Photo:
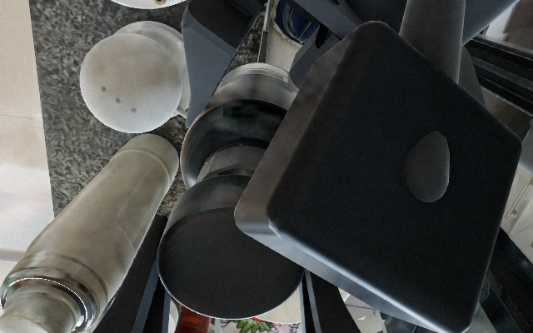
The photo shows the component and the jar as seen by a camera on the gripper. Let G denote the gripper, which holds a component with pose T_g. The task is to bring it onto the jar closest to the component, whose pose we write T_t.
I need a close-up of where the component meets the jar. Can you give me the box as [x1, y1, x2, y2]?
[130, 130, 330, 330]
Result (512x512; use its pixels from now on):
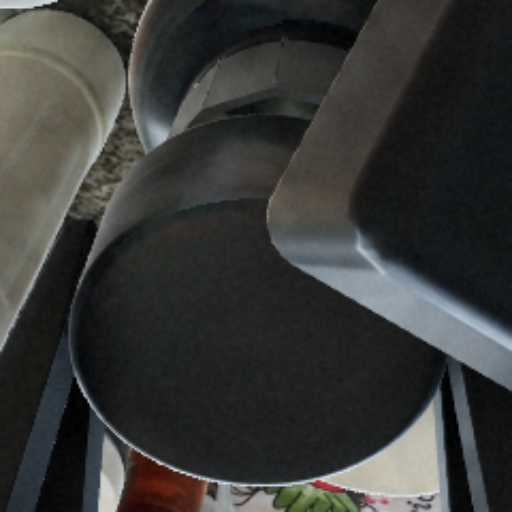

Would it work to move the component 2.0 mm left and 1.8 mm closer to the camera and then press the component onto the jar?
No. That move goes the wrong way. Tilt the component's tail end 3 deg left, pivoting on its leading end. Move the component 2.0 mm right and 1.8 mm closer to the camera. Then guide it straight on.

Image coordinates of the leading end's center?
[269, 256]

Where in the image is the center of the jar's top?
[290, 211]

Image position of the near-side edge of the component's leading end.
[290, 110]

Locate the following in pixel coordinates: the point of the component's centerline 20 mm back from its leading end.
[262, 357]

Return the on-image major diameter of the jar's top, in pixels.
275 px

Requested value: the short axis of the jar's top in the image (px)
223 px

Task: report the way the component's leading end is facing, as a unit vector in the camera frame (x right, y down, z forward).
[-0.03, -0.46, 0.89]

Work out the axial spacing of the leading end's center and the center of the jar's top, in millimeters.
8.7 mm

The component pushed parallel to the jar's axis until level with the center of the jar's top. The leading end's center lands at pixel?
[275, 219]
